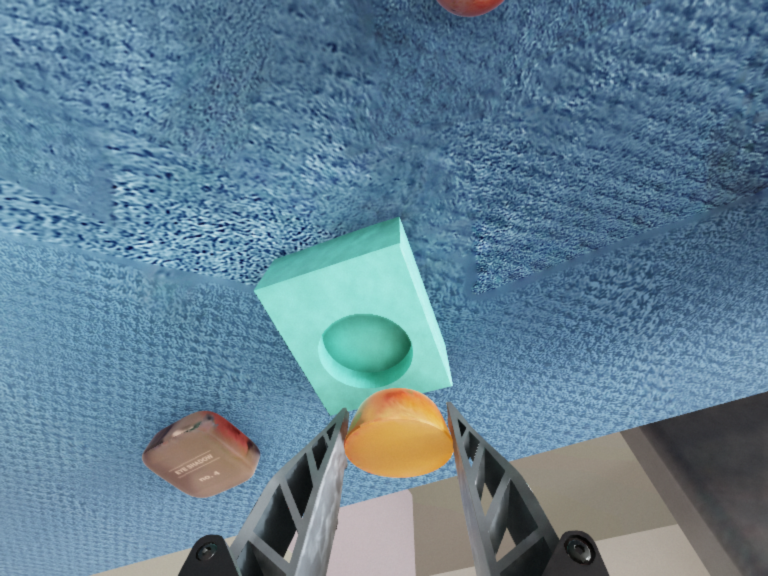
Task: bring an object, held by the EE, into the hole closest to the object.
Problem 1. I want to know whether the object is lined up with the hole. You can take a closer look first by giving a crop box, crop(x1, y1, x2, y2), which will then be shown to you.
crop(260, 250, 510, 500)
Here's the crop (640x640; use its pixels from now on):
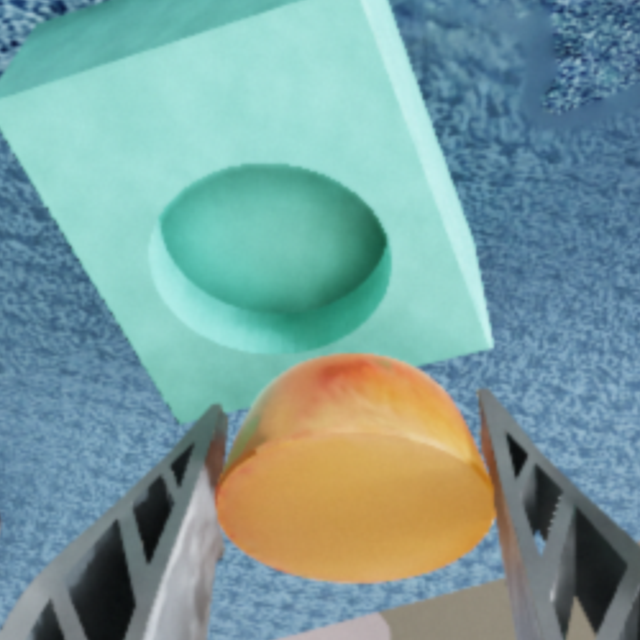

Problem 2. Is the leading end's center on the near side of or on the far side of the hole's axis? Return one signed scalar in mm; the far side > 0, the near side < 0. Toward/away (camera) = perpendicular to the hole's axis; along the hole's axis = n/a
+17.4

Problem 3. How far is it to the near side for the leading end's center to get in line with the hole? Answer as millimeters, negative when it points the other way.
+17.4

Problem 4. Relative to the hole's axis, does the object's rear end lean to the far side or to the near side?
Far side

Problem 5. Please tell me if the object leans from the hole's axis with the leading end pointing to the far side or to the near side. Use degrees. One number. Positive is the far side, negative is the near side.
-7

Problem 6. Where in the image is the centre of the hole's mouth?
x=270, y=264

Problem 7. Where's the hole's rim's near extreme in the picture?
x=271, y=163

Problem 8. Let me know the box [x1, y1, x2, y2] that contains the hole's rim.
[149, 164, 390, 353]

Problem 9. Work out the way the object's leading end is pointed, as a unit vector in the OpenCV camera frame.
[0.02, -0.60, 0.80]

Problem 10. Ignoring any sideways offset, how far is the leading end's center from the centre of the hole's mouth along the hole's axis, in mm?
13.5 mm

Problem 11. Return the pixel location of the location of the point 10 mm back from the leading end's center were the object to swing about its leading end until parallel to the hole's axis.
x=354, y=466

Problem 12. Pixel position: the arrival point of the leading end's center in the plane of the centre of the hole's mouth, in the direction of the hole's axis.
x=352, y=350
